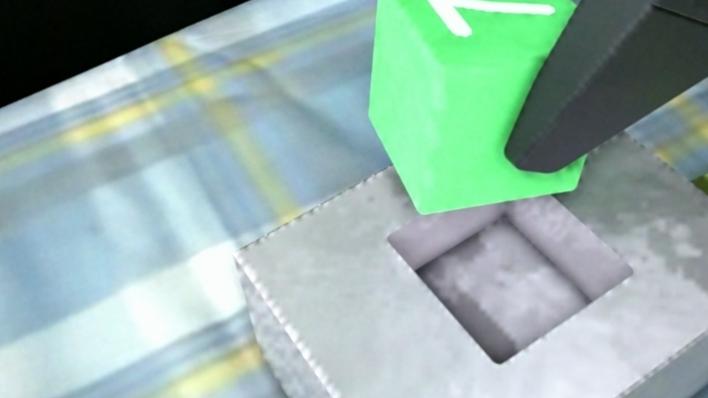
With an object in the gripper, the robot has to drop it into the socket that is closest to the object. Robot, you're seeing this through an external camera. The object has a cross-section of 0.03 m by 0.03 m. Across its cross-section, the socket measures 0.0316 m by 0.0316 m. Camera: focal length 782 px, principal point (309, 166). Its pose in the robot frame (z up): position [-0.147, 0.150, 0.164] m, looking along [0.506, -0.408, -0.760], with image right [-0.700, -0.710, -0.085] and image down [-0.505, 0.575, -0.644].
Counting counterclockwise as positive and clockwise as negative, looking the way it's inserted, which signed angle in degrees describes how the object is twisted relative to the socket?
-17.8°
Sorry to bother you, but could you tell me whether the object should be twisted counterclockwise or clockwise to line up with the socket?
Counterclockwise
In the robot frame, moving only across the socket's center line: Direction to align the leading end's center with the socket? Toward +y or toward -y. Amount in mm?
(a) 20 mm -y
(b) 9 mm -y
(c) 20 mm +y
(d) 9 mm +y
d
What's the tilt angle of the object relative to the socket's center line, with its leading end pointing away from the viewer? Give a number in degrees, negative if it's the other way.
-11.3
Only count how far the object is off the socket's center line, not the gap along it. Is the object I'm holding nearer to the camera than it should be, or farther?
It's farther than it should be.
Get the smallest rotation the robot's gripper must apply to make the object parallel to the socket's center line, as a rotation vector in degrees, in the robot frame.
[-11, -3, 0]
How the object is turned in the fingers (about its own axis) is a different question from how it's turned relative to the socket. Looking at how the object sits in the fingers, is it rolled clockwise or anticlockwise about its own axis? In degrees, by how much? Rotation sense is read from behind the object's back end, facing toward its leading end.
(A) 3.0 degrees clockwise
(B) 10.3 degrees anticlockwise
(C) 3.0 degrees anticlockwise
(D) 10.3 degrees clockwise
D
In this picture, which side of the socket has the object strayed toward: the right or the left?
It has strayed toward the left.
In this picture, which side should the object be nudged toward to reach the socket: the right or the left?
It should be nudged toward the right.
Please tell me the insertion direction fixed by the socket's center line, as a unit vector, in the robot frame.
[0.00, 0.00, -1.00]
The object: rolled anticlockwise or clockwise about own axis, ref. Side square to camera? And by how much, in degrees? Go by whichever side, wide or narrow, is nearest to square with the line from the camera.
29.3 degrees anticlockwise
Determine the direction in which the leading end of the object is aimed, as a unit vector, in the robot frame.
[-0.05, 0.20, -0.98]
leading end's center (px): (466, 152)
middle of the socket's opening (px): (506, 254)
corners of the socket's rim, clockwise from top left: (384, 237), (513, 161), (636, 272), (497, 367)
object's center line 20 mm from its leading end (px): (483, 61)
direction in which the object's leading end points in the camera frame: [-0.02, 0.77, 0.64]
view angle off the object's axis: 52.6 degrees
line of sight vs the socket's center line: 34.6 degrees
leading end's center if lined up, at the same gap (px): (511, 227)
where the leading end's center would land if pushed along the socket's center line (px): (463, 179)
